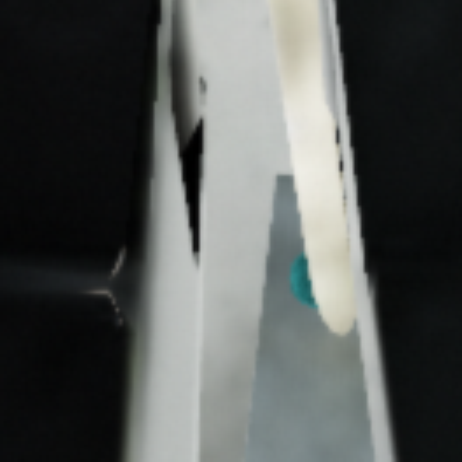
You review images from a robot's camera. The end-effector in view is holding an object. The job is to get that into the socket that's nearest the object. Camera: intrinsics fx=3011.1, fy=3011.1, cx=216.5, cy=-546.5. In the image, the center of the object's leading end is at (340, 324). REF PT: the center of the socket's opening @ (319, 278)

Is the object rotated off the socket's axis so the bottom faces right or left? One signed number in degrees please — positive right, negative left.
1
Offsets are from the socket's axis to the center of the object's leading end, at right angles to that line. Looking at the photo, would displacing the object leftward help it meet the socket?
Yes
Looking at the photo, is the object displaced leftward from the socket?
No
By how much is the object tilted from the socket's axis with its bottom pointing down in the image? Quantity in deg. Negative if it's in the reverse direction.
0
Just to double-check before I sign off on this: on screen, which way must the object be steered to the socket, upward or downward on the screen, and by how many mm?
Upward, 6.1 mm
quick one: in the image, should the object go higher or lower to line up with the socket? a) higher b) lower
a
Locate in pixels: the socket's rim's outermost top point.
(319, 250)
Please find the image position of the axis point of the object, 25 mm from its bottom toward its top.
(334, 265)
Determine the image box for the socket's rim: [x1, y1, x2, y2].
[292, 250, 347, 305]
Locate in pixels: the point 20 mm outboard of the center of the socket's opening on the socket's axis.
(316, 228)
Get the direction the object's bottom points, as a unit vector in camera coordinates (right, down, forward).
[0.06, 0.50, 0.86]
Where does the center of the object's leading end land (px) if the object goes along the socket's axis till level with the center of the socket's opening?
(341, 331)
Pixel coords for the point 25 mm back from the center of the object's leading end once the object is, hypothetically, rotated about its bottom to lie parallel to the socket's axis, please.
(338, 263)
